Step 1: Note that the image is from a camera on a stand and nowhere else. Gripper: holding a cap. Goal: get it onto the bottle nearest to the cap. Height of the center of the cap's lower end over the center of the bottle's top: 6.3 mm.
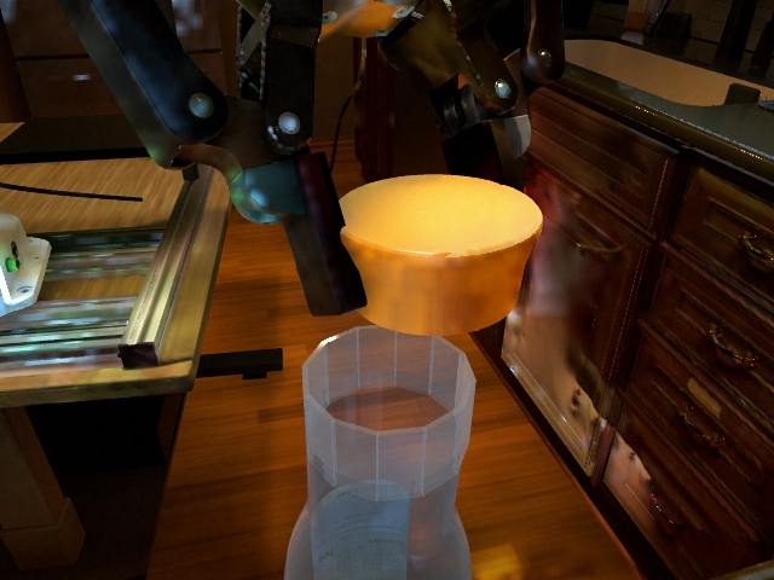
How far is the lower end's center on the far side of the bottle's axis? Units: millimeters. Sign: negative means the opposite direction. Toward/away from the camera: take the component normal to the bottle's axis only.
27.6

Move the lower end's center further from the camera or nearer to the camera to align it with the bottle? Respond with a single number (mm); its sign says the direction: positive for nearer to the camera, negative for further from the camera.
27.6

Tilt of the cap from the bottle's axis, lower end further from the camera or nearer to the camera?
nearer

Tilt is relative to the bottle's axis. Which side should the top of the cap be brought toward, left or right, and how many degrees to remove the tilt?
Right, 2°

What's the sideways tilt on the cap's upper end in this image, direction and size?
Left, 2°

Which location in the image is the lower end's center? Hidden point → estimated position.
(432, 290)

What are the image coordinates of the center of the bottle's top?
(387, 372)

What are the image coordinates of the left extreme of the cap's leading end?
(348, 289)

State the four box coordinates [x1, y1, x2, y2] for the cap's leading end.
[348, 253, 517, 336]

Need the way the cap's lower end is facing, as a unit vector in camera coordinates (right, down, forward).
[0.02, 0.87, 0.49]

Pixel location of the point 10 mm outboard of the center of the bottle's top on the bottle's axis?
(388, 337)

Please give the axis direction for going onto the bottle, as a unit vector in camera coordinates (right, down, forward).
[-0.01, 0.85, 0.52]

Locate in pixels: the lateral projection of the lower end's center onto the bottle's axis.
(387, 350)

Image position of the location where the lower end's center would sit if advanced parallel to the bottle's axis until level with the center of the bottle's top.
(431, 309)
